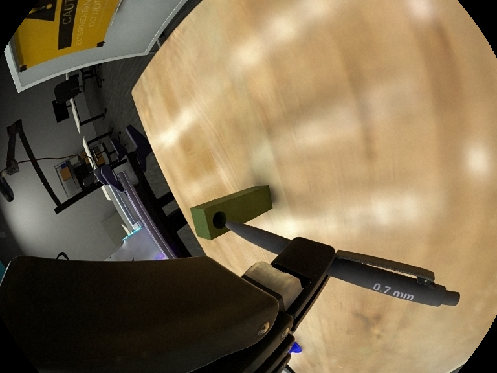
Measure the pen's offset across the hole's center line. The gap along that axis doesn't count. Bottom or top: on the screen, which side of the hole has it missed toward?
bottom
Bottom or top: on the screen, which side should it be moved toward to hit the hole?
top
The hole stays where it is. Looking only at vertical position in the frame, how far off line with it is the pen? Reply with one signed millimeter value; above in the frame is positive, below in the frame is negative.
-1.7 mm
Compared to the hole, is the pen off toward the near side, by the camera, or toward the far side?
Toward the near side, 3.4 mm.
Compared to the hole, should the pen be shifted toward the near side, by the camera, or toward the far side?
Toward the far side, 3.4 mm.
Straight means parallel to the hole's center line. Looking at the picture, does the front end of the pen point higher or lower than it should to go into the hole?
higher
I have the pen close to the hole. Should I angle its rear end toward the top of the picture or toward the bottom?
Top
